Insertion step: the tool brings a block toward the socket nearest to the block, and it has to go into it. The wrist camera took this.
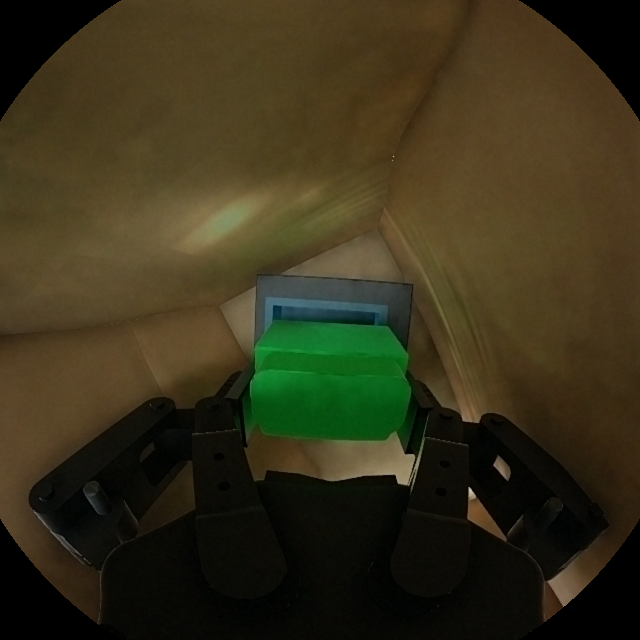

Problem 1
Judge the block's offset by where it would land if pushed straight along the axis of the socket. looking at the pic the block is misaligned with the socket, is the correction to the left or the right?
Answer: to the left

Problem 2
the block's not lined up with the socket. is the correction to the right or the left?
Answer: to the left

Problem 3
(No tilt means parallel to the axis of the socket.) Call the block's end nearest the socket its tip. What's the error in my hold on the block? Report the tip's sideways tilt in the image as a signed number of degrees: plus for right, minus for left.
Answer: -7°

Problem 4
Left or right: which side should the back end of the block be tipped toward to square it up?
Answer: Left

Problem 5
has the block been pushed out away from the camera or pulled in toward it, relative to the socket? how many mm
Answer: pushed out away from the camera, 4.0 mm

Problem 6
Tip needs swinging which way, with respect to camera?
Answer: Away from the camera.
